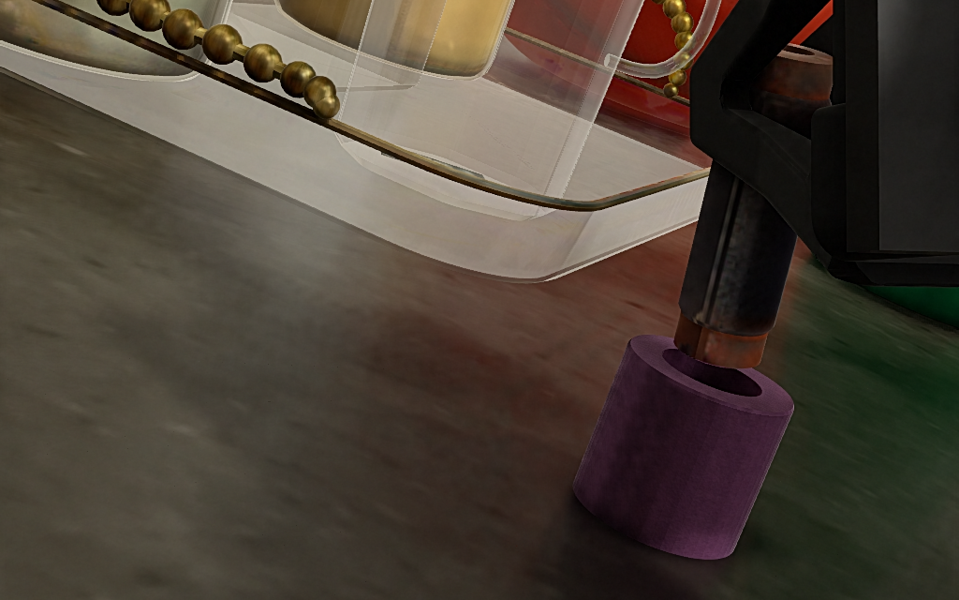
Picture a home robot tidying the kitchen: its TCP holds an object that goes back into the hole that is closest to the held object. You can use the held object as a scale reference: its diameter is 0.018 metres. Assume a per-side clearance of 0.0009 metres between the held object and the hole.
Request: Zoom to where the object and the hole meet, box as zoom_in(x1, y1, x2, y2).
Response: zoom_in(389, 0, 959, 570)
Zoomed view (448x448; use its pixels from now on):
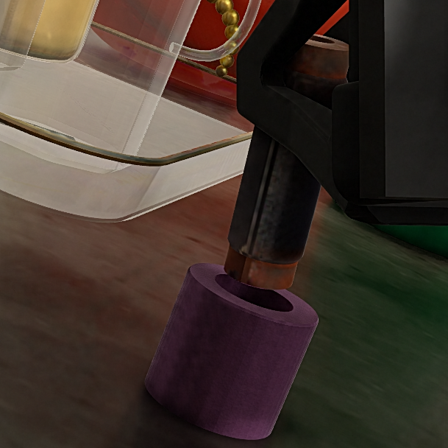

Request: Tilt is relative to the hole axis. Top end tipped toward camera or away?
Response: toward

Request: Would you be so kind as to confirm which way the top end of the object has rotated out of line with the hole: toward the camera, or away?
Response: Toward

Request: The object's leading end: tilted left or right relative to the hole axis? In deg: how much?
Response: Right, 7.7 deg

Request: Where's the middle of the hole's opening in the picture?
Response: (253, 292)

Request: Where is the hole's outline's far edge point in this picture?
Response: (257, 283)

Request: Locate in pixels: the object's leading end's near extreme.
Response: (253, 288)

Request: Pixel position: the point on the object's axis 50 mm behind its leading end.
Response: (308, 72)

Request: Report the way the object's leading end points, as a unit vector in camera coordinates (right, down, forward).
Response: [-0.18, 0.93, 0.32]

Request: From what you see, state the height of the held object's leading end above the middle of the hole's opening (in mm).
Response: 4 mm

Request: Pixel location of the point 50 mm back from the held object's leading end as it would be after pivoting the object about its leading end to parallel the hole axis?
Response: (338, 78)

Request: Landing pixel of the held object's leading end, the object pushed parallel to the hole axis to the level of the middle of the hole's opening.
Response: (251, 291)

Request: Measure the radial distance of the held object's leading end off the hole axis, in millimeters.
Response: 1 mm

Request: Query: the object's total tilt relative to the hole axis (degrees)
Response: 9.2 deg
